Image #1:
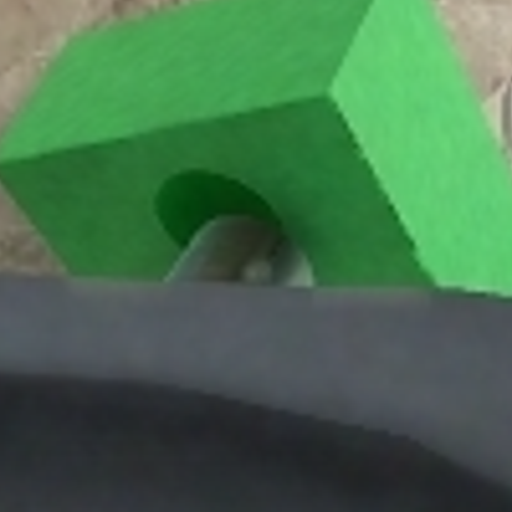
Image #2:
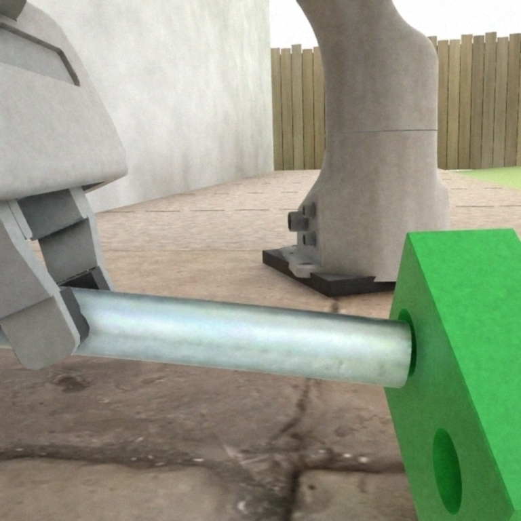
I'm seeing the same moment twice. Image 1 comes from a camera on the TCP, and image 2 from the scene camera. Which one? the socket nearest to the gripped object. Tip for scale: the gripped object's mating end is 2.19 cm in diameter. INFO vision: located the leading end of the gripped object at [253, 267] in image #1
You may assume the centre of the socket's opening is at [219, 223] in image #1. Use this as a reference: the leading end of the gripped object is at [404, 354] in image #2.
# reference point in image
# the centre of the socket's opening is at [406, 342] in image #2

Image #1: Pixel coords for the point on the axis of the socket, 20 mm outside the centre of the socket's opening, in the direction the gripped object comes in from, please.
[172, 312]
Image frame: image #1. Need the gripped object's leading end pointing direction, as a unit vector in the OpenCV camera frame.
[0.44, -0.65, 0.62]
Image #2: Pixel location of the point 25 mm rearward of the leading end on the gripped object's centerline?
[327, 346]
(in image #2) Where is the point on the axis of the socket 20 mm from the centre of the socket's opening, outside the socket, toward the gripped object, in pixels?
[347, 345]
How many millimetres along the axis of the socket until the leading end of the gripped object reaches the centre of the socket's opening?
3 mm
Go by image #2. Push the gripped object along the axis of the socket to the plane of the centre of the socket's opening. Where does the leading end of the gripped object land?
[413, 354]
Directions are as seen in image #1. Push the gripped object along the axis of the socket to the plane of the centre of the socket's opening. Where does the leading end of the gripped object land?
[259, 254]
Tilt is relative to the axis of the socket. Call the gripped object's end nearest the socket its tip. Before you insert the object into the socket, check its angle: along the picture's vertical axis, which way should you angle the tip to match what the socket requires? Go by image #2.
Up
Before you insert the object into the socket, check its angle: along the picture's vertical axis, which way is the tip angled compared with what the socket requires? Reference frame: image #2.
Down
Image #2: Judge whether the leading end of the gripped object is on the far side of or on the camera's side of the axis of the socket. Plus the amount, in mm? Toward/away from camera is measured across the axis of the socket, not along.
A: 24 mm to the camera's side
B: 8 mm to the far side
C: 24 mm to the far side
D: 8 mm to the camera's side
D
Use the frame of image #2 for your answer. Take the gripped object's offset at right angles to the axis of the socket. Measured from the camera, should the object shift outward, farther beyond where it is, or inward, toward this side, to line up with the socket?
Outward
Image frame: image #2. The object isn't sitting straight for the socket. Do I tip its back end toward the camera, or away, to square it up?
Toward
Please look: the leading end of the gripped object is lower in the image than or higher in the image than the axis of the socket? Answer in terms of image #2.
lower
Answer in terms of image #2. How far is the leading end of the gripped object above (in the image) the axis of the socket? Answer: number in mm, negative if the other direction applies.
-4
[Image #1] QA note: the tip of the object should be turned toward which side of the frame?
Left
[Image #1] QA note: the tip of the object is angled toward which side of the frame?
Right
